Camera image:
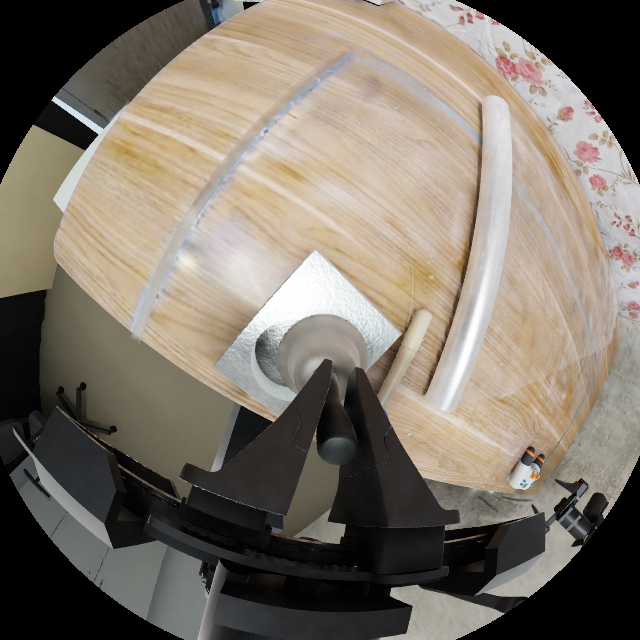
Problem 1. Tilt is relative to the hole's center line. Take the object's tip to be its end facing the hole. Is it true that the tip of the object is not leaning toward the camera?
Yes
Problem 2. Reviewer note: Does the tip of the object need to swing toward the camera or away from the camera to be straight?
The tip needs to swing 8° toward the camera.
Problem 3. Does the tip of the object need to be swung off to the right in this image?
No.
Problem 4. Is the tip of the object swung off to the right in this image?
Yes.
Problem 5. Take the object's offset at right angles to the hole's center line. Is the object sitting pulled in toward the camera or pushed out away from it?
Pulled in toward the camera, 2 mm.
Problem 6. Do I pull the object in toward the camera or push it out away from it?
Push it out away from the camera, 2 mm.
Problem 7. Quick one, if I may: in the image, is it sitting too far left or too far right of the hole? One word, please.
right
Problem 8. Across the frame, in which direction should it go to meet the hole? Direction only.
left
